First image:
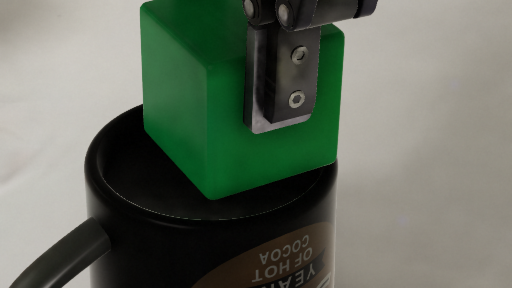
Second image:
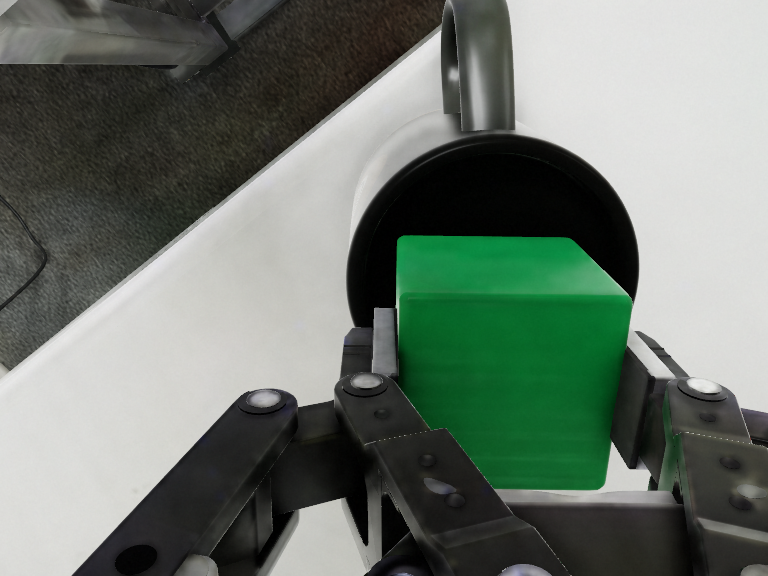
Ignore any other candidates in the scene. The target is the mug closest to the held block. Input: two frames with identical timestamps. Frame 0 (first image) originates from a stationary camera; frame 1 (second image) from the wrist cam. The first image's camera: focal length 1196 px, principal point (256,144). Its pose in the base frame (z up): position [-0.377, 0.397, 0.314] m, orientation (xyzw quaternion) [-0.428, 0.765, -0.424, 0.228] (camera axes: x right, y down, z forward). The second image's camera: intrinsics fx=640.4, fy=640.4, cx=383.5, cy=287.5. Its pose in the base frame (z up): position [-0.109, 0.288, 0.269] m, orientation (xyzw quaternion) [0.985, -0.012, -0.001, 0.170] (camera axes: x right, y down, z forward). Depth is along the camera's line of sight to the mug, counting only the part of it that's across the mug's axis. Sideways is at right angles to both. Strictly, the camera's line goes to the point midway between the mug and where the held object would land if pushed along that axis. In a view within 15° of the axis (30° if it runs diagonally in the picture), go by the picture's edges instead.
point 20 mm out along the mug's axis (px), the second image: (505,312)
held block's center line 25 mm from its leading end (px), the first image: (239,83)
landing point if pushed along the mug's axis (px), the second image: (478,313)
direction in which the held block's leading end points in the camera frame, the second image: [0.01, -0.34, 0.94]
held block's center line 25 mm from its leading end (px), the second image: (492,352)
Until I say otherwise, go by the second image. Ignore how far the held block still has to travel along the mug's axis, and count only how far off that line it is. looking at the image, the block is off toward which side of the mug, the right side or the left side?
the left side
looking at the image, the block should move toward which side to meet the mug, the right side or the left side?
the right side
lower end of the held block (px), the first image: (238,146)
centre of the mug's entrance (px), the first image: (211,152)
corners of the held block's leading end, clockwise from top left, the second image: (397,233), (572,236), (554,391), (394,388)
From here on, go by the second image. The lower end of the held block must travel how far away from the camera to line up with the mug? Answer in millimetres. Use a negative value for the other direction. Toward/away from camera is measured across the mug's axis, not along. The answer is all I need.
-6
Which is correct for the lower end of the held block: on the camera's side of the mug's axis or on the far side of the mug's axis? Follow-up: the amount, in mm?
6 mm to the far side
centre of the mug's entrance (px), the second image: (493,286)
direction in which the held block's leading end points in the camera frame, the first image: [-0.02, 0.84, 0.54]
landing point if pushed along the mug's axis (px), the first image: (238,151)
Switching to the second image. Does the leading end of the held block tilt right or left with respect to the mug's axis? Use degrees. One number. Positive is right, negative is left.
1
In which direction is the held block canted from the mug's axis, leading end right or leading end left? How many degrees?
1 degree right
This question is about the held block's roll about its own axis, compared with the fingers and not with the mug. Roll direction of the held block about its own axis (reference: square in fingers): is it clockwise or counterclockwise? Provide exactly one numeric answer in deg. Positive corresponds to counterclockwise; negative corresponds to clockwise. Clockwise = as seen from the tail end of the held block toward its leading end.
0
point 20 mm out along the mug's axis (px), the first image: (211,102)
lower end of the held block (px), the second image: (479,315)
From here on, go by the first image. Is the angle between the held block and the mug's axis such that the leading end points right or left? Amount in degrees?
1 degree left
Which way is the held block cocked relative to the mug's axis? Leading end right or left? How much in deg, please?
1 degree left
